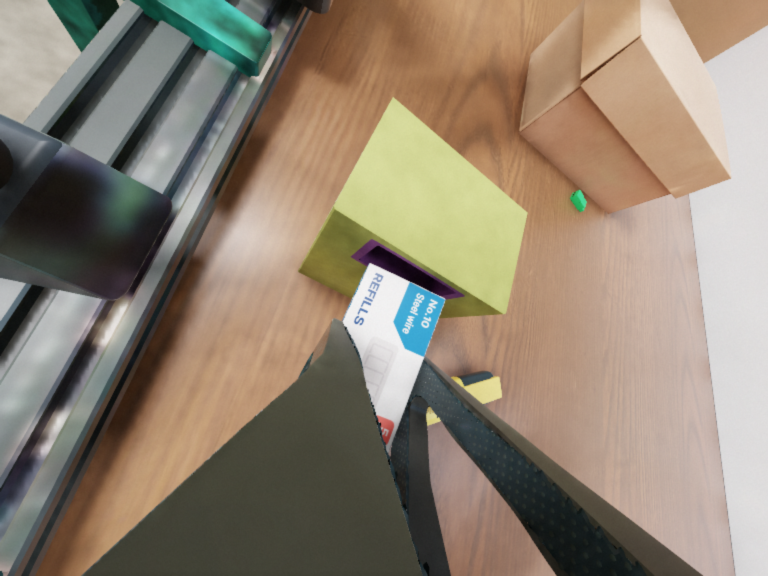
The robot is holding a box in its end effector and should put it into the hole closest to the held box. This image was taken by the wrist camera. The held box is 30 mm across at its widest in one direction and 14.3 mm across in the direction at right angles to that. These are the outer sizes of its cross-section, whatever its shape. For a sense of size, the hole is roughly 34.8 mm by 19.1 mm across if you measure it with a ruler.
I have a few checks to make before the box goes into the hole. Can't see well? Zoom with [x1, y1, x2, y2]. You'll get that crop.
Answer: [270, 160, 520, 410]
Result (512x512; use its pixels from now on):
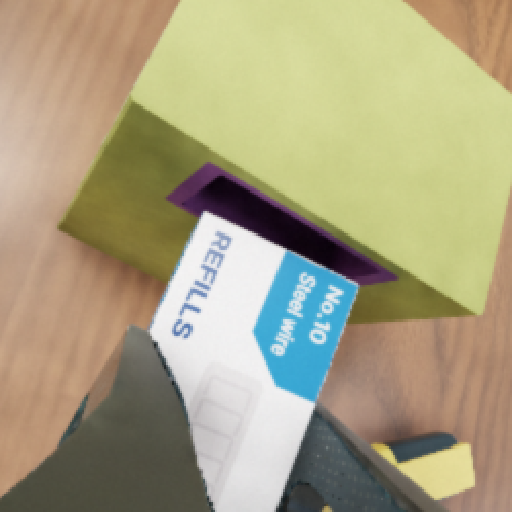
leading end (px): (273, 254)
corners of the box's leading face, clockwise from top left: (204, 208), (362, 284), (330, 291), (194, 227)
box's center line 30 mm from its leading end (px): (207, 411)
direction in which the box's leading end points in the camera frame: [0.39, -0.89, 0.22]
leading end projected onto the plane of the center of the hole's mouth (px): (280, 236)
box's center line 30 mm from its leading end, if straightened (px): (213, 414)

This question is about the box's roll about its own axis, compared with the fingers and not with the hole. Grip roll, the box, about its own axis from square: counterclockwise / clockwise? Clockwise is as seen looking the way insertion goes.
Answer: counterclockwise

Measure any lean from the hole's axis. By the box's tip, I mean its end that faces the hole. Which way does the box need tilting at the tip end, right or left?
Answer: Left

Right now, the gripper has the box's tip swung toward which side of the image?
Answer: Right

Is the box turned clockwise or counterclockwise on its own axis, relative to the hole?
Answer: counterclockwise

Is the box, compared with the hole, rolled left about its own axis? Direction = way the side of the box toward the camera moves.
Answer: yes

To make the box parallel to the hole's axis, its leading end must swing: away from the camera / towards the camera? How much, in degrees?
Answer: away, 6°

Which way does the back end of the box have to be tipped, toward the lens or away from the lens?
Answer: Toward the lens
